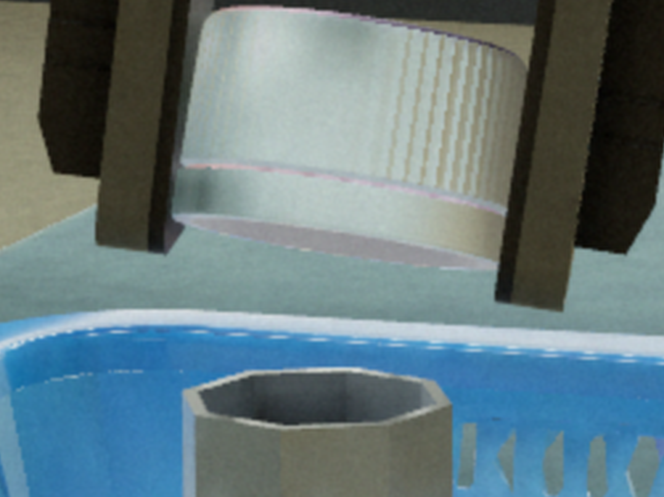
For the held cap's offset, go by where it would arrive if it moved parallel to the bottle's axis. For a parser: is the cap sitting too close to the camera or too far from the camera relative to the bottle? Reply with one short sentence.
It is too close to the camera.

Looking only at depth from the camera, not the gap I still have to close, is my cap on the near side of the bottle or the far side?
It's on the near side.

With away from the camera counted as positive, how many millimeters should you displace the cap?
5.8 mm

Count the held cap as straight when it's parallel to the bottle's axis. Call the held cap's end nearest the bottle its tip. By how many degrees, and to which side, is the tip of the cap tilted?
9° to the left

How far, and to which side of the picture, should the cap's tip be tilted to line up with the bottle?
9° to the right

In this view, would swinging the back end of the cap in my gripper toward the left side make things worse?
No

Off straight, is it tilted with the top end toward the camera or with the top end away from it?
Top away

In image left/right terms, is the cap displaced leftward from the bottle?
No

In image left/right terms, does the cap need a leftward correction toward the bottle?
Yes
